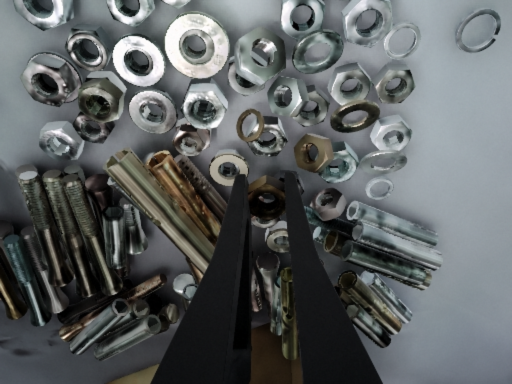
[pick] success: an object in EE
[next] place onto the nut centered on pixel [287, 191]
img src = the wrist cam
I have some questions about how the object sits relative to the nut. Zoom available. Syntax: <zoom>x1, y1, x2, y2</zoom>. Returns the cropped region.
<zoom>200, 90, 340, 230</zoom>
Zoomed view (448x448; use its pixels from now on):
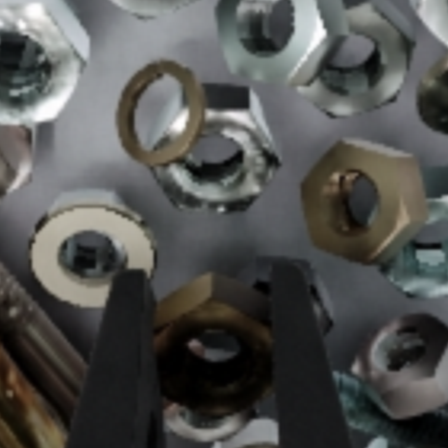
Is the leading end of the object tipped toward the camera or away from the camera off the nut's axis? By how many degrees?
away, 9 degrees
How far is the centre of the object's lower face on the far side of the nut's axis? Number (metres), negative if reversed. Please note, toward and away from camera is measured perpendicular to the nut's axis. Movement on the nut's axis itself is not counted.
-0.0066
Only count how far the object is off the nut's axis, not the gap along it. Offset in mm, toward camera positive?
6.6 mm
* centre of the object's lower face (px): x=216, y=330
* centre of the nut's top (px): x=279, y=323
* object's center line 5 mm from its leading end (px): x=215, y=353
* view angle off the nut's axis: 40 degrees
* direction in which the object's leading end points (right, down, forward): [0.03, -0.52, 0.85]
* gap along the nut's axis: 0.0087 m
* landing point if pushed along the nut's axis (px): x=215, y=286
